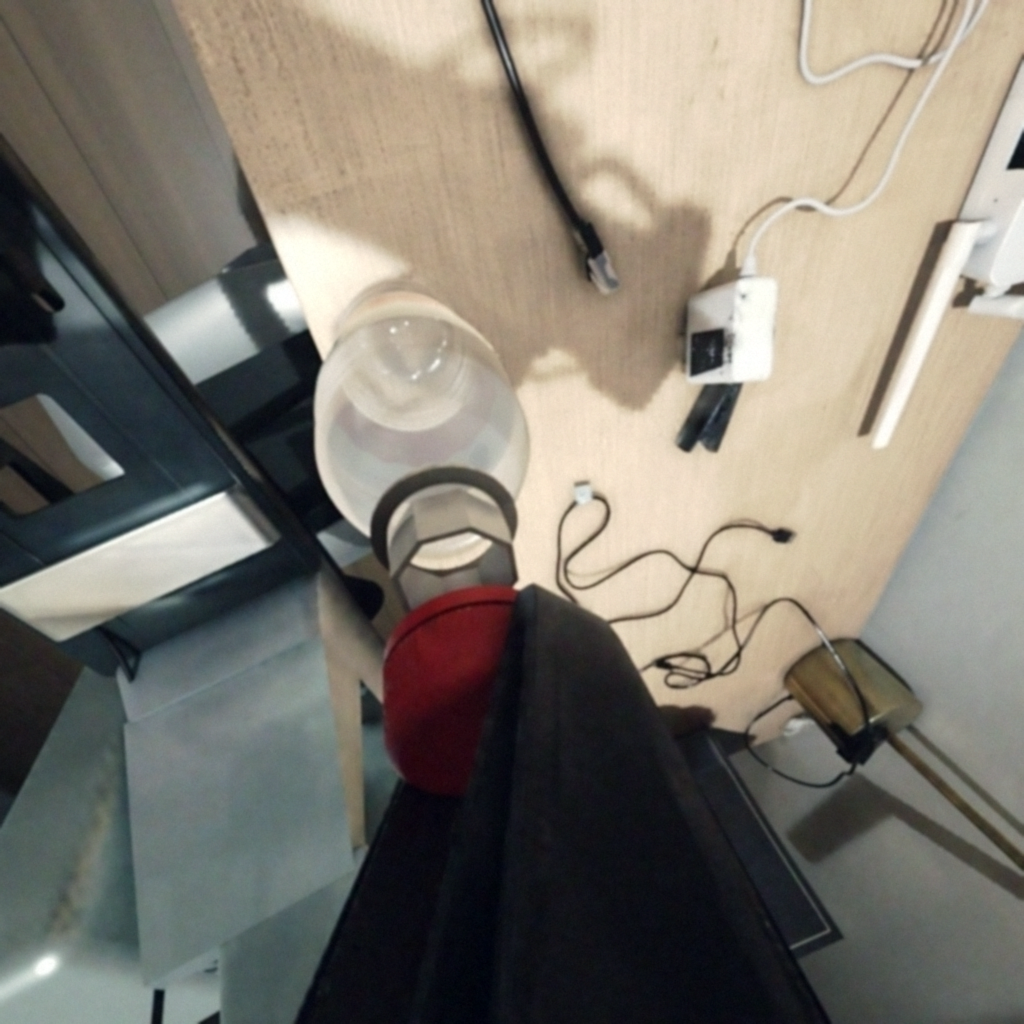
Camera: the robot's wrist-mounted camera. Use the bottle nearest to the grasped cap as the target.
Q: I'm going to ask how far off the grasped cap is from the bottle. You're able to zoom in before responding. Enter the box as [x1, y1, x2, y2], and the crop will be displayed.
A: [290, 480, 570, 760]
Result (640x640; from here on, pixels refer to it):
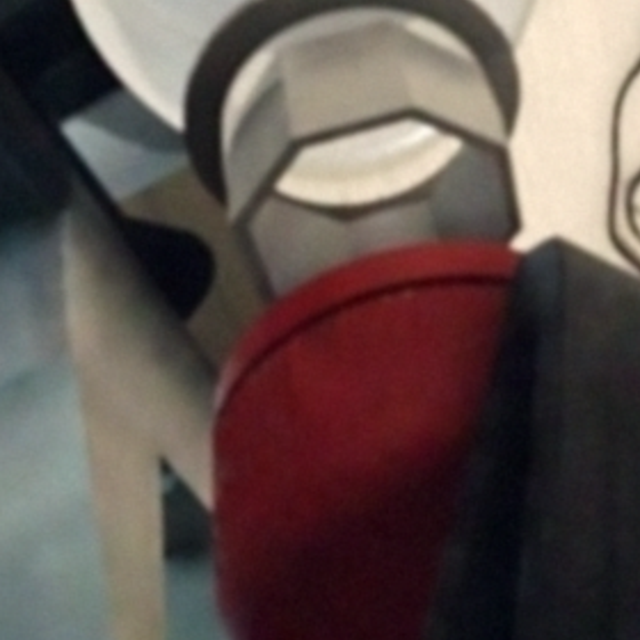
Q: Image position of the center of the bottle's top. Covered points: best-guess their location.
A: x=385, y=228
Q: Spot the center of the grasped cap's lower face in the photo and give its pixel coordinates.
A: x=424, y=393
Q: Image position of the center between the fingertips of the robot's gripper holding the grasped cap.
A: x=473, y=453
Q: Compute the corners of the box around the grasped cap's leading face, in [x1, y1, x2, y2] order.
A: [214, 240, 617, 518]
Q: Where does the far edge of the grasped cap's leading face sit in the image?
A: x=451, y=508
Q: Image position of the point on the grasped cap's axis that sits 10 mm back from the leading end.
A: x=445, y=510
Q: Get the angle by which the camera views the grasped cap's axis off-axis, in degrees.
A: 50.9°
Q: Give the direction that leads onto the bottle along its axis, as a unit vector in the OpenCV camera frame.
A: [-0.26, -0.55, 0.79]
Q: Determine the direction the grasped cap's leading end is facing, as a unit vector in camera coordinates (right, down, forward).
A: [-0.22, -0.53, 0.82]
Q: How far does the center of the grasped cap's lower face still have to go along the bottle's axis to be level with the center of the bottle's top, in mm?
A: 14.6 mm
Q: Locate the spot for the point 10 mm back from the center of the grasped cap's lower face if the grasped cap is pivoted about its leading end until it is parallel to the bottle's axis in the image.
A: x=452, y=511
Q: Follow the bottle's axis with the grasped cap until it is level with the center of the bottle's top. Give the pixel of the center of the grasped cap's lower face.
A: x=391, y=259
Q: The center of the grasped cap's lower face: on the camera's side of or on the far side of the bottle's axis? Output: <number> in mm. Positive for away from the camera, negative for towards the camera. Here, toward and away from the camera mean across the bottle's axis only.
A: +3.9
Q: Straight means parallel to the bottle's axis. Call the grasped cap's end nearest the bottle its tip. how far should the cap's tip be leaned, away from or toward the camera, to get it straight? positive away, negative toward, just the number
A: -2.2°
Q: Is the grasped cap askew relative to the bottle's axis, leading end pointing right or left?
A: right
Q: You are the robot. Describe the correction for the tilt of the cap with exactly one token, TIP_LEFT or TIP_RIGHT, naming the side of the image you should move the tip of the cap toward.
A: TIP_LEFT
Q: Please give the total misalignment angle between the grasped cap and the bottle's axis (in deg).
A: 3.3°
